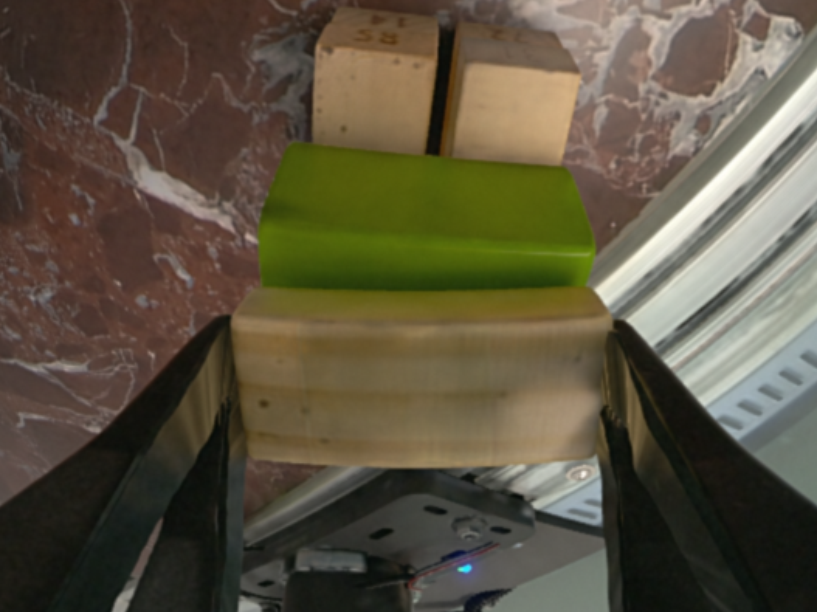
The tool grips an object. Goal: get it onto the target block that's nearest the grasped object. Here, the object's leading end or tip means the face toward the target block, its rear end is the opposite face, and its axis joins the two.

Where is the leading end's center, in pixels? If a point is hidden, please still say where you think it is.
(423, 361)
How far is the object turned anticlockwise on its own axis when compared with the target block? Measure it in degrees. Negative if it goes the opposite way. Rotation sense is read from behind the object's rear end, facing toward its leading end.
7
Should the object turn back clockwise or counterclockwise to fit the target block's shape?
clockwise
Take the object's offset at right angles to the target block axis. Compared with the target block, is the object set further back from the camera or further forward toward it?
Further back
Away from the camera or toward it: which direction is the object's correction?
Toward the camera.
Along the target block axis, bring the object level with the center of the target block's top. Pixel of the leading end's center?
(424, 326)
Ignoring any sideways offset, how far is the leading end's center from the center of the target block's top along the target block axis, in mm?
9 mm
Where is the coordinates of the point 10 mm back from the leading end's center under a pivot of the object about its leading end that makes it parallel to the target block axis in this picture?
(421, 405)
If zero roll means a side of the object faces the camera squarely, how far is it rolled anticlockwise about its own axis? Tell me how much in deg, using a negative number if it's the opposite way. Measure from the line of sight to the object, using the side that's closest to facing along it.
2
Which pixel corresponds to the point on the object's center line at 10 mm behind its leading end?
(422, 389)
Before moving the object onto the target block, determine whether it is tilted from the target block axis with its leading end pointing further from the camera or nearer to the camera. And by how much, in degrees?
21 degrees further
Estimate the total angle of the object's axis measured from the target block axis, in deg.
21
